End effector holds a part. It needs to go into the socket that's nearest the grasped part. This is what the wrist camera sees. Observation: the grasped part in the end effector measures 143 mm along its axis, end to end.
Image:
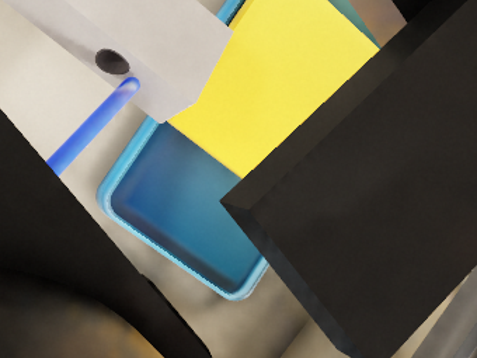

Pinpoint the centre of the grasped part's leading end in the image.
[134, 81]

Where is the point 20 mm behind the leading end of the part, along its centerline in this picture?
[102, 115]

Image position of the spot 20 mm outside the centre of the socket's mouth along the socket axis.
[83, 106]

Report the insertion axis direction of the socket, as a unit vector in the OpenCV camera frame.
[0.46, -0.74, 0.49]

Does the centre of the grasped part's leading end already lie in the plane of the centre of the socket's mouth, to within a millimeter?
Yes

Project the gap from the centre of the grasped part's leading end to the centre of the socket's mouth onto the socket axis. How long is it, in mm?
0 mm

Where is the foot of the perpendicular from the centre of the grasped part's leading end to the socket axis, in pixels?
[110, 64]

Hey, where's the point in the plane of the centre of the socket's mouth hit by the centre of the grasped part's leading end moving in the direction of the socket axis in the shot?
[134, 80]

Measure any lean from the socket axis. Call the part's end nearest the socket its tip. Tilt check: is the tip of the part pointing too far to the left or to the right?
right

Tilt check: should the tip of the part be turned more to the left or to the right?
left

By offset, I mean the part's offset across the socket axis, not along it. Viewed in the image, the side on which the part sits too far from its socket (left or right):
Right

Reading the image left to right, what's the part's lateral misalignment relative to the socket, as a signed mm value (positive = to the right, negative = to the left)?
+10 mm

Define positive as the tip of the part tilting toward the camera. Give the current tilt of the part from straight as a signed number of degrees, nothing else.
-9

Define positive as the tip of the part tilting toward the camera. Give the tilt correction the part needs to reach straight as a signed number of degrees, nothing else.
9
